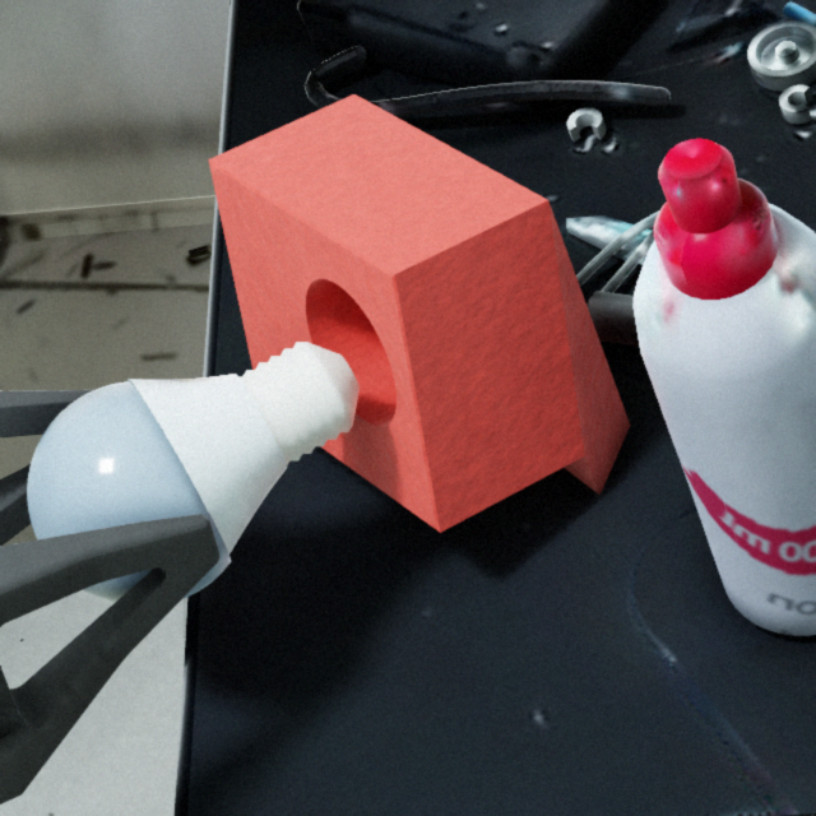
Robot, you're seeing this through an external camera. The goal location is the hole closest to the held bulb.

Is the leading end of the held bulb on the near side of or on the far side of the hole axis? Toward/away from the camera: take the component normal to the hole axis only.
near side

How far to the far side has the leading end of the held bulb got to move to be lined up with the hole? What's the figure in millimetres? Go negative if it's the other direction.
+4

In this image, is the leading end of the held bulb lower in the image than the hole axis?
yes

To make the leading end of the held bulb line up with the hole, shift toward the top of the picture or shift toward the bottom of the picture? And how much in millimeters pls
4 mm up

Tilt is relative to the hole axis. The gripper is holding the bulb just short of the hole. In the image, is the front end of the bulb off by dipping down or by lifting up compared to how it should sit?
up

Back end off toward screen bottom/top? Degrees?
Toward screen bottom, 3°

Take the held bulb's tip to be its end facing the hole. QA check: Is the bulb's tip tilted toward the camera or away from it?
The tip is tilted 16° toward the camera.

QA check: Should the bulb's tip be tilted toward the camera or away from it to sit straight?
The tip should be tilted 16° away from the camera.
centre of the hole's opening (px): [350, 353]
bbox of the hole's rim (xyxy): [305, 278, 396, 426]
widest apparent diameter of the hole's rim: 162 px
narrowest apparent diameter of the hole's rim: 64 px
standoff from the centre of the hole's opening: 4 mm
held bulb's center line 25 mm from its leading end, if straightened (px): [266, 413]
